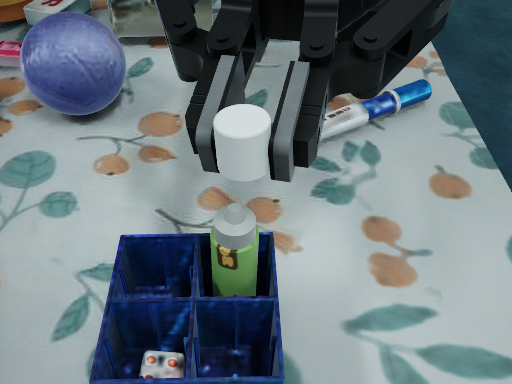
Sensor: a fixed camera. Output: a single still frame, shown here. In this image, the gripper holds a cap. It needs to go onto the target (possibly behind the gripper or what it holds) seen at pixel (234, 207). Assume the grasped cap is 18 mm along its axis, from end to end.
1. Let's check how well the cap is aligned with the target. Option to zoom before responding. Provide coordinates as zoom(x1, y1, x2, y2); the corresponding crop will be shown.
zoom(180, 110, 310, 240)
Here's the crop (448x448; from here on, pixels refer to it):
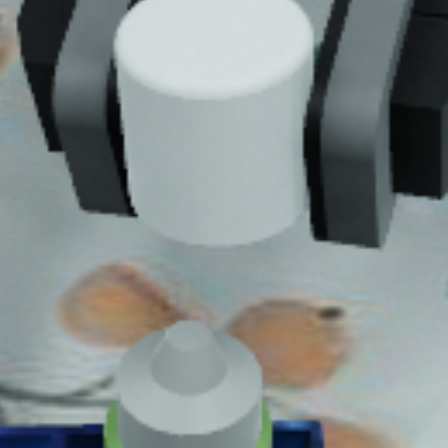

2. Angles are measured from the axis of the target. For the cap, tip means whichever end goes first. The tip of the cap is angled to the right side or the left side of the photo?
It is angled to the right side.

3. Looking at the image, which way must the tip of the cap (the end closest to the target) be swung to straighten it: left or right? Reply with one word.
left

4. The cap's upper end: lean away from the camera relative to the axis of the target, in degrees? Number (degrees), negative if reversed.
2

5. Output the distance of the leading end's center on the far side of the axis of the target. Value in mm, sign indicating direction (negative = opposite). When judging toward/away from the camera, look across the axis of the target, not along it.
4.3

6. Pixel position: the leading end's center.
[222, 188]

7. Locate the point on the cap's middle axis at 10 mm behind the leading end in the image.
[217, 104]

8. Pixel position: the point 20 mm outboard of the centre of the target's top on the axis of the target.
[189, 186]

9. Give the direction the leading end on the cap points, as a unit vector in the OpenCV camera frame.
[0.03, 0.74, 0.67]

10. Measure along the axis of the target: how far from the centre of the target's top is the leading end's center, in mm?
16.0 mm

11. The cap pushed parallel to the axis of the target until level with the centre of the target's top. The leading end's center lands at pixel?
[219, 305]

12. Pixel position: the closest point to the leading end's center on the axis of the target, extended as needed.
[189, 218]
